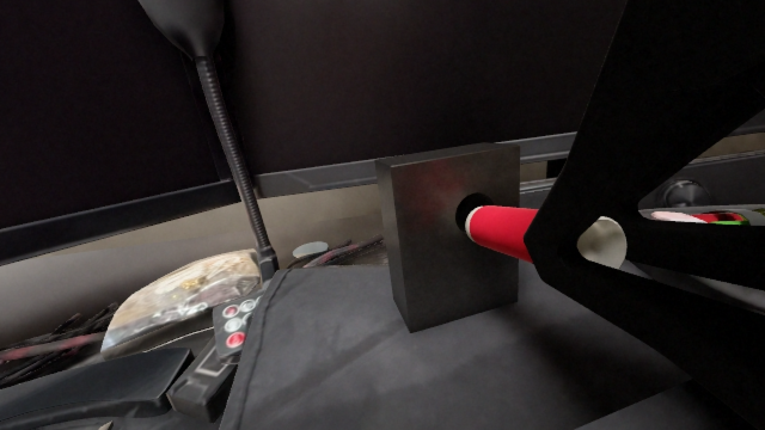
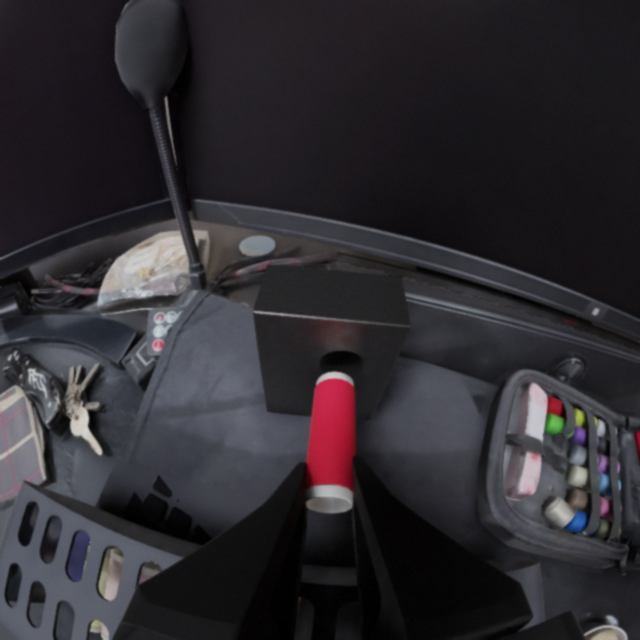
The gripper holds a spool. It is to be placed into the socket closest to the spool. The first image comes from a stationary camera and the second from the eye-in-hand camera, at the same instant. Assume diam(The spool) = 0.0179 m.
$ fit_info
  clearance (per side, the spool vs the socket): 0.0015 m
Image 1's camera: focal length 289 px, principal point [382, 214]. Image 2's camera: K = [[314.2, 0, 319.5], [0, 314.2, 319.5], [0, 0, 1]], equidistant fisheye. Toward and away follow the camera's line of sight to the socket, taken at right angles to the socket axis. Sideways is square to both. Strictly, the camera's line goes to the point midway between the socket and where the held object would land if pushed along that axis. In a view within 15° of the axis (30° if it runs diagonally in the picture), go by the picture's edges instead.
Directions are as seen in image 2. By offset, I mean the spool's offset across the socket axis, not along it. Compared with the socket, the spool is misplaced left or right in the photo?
Left
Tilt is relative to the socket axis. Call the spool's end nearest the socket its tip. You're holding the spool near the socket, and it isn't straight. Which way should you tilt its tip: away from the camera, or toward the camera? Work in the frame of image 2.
toward
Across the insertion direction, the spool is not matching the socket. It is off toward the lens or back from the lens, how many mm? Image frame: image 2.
Back from the lens, 1.6 mm.
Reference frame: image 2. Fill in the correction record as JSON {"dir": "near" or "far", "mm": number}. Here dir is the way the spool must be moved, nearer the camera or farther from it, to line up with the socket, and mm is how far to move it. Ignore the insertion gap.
{"dir": "near", "mm": 1.6}
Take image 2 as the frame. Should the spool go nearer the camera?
Yes
